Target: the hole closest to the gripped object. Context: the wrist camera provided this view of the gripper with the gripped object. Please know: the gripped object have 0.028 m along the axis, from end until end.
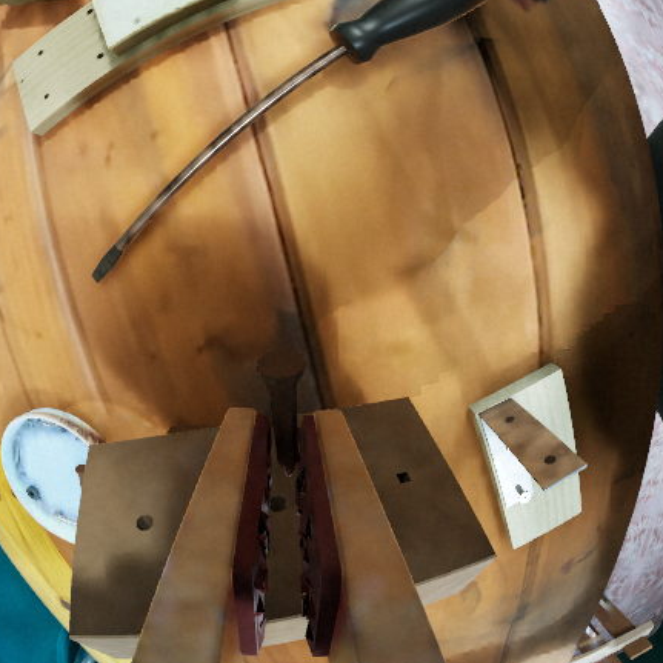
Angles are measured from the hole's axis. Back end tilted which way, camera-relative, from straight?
Away from the camera.
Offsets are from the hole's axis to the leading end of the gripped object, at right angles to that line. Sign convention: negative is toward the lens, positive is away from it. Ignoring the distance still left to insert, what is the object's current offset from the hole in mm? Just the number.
-7.7
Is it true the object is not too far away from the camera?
Yes
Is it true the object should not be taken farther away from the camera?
No
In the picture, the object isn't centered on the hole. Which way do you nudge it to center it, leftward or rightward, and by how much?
Leftward, 3.0 mm
